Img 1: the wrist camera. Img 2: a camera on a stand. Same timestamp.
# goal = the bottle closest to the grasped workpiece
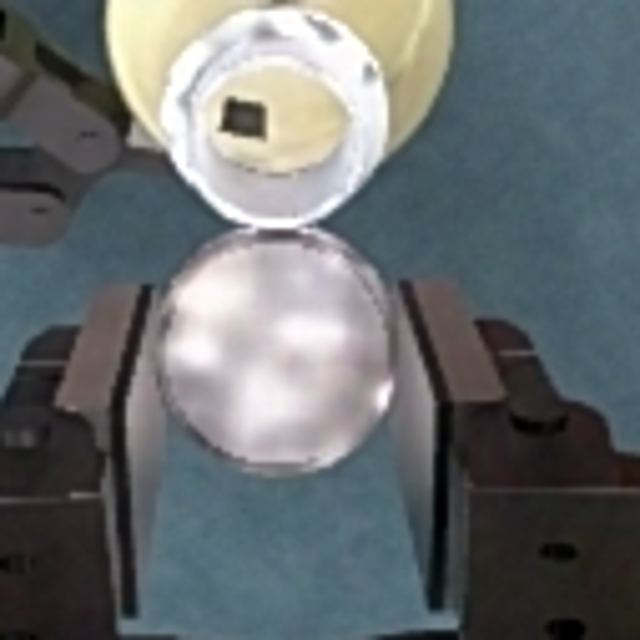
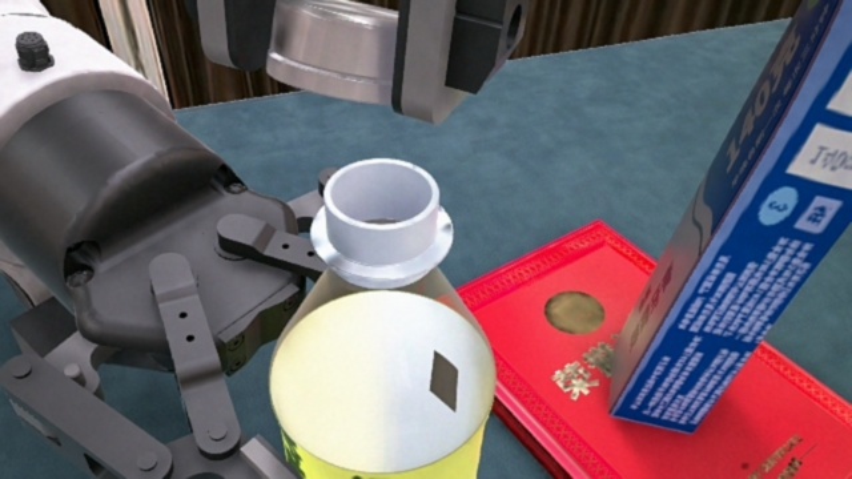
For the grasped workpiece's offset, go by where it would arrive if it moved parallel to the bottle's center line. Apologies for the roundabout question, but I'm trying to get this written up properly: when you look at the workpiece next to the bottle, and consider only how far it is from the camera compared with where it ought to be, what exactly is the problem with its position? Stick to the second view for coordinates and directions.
It's too close to the camera
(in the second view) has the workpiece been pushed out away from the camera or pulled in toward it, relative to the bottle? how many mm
pulled in toward the camera, 11.3 mm
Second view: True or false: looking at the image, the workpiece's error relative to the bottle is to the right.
False
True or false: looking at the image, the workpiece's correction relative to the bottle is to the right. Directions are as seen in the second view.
True
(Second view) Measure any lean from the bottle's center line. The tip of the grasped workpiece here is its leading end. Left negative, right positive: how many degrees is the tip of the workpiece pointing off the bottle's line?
-10°
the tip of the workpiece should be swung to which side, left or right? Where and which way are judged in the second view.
right
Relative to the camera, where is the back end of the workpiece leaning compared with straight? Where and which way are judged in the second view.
Away from the camera
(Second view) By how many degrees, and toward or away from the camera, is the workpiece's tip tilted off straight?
19 degrees, toward the camera.
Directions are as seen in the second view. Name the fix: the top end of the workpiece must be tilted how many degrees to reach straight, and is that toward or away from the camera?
19 degrees toward the camera
